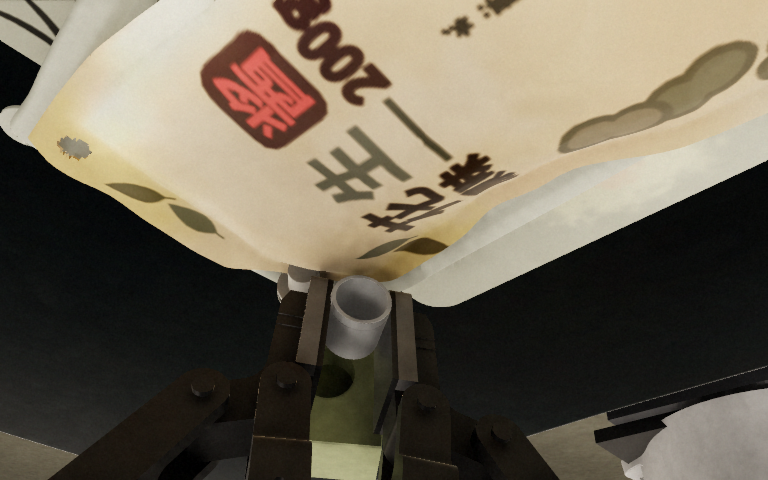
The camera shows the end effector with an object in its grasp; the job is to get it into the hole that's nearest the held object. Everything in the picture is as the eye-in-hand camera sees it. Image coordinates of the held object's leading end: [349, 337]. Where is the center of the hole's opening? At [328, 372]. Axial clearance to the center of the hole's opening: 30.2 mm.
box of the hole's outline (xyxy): [301, 349, 355, 397]
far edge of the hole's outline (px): [329, 349]
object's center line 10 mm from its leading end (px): [355, 317]
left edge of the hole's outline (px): [301, 372]
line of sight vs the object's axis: 36.4°
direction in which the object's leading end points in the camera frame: [-0.22, 0.68, 0.70]
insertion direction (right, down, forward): [-0.07, 0.62, 0.78]
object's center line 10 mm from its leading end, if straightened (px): [350, 319]
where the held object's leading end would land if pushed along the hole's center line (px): [346, 381]

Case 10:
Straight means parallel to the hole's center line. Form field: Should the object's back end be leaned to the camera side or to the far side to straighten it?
The back end should be leaned 5.5° to the camera side.

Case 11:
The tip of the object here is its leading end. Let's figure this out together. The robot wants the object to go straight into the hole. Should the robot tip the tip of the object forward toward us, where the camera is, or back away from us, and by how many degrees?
Back away from us, 5.5 degrees.

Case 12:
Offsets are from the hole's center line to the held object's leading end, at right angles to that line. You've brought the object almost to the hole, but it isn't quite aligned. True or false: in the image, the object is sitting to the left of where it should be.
False

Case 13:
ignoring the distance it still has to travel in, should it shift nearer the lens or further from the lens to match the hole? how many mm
further from the lens, 3 mm

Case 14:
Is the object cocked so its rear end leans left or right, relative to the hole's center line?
right
